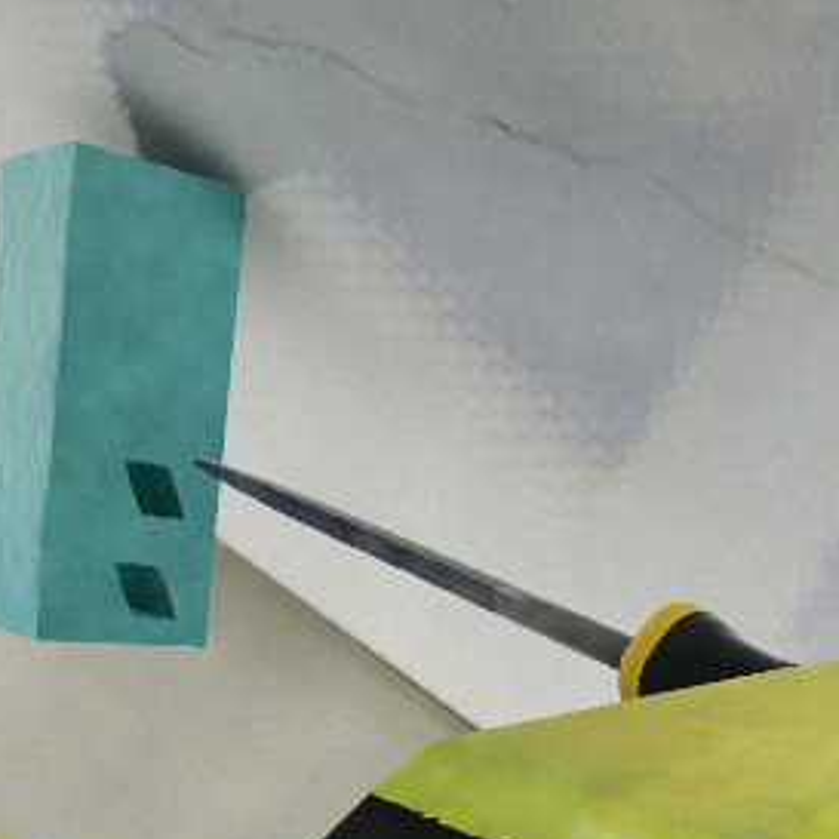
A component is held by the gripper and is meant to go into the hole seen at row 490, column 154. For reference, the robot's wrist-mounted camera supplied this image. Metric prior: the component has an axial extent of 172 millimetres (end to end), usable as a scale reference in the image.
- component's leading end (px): (196, 460)
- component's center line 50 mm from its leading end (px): (355, 532)
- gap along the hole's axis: 24.6 mm
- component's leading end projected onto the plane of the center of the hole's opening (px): (128, 454)
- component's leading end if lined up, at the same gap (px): (223, 499)
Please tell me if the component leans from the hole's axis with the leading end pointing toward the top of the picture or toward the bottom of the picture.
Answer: up
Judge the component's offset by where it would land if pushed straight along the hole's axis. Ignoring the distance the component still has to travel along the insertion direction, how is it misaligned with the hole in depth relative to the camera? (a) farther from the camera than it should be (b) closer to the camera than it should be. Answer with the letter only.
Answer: b
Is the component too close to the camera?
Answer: Yes.
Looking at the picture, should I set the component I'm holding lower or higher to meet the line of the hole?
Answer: lower
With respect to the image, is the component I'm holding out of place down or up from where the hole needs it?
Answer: up
